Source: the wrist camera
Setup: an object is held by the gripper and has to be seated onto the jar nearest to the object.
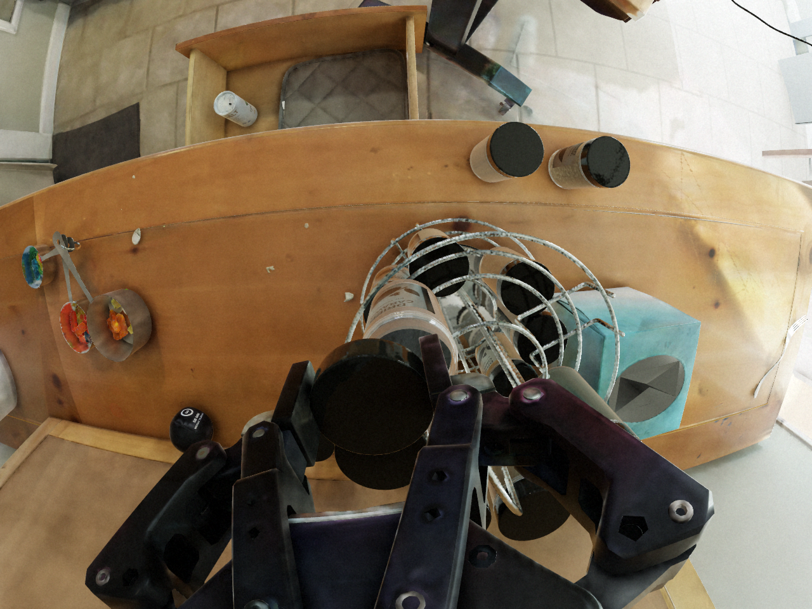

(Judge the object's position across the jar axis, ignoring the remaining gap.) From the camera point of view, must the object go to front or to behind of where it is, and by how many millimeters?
To front, 2.1 mm
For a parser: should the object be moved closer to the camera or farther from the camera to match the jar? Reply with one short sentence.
It should be moved closer to the camera.
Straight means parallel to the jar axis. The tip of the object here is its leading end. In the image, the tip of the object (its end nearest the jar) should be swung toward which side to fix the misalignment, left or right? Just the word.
right
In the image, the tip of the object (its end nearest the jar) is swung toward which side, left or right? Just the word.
left
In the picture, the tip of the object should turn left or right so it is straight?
right
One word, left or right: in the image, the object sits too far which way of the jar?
left
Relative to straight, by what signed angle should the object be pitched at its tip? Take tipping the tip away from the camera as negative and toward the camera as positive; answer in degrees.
-5°
